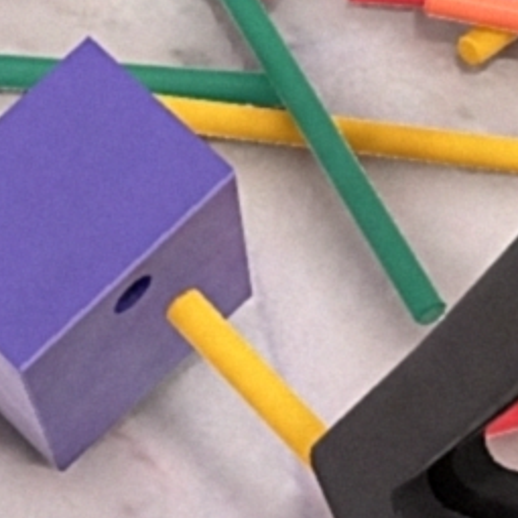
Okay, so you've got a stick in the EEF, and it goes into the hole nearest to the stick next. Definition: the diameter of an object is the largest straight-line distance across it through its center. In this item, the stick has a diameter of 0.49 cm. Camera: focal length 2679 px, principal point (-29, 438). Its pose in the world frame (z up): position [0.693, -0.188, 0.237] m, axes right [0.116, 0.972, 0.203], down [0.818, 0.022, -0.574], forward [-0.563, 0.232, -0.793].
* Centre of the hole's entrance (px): (132, 294)
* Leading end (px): (179, 301)
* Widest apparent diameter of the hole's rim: 51 px
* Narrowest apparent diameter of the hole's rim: 16 px
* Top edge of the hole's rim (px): (150, 275)
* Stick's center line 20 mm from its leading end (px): (294, 422)
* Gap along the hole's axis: 5 mm
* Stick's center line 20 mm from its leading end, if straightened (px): (299, 415)
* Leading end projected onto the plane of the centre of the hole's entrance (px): (153, 276)
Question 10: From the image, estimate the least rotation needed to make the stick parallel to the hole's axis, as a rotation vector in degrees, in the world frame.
[2, -3, 1]
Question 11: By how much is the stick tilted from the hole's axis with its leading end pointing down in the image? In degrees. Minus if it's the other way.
-3.0
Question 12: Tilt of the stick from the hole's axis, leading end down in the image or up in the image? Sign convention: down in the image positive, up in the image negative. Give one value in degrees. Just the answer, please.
-3.0
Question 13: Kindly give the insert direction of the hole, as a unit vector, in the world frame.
[-0.81, -0.59, 0.00]
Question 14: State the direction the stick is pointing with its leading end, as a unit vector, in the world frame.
[-0.81, -0.58, 0.07]
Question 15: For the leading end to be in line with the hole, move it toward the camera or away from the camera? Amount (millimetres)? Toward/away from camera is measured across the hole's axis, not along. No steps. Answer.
Toward, 1 mm
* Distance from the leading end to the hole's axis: 3 mm
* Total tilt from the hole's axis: 4.0°
